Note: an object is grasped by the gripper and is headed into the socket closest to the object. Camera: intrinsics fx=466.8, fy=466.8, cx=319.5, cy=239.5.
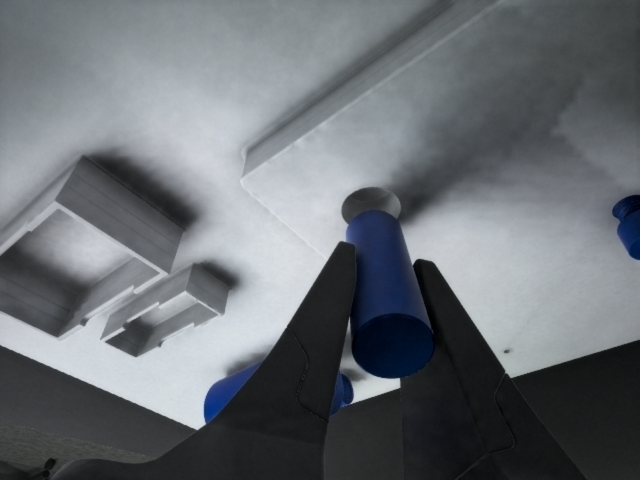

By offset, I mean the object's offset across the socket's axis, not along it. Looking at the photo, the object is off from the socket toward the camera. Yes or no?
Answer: No
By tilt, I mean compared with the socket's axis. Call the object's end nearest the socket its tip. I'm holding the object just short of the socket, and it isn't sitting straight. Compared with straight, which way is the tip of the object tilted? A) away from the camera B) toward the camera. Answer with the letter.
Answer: A
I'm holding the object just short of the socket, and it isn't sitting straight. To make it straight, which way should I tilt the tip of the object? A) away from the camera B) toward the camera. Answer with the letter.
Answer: B
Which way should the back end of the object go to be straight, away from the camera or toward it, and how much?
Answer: Away from the camera, 18 degrees.
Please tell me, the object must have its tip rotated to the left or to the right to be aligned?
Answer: To the right.
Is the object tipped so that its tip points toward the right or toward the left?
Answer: Its tip points toward the left.
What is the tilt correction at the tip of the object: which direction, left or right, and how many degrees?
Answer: Right, 2°
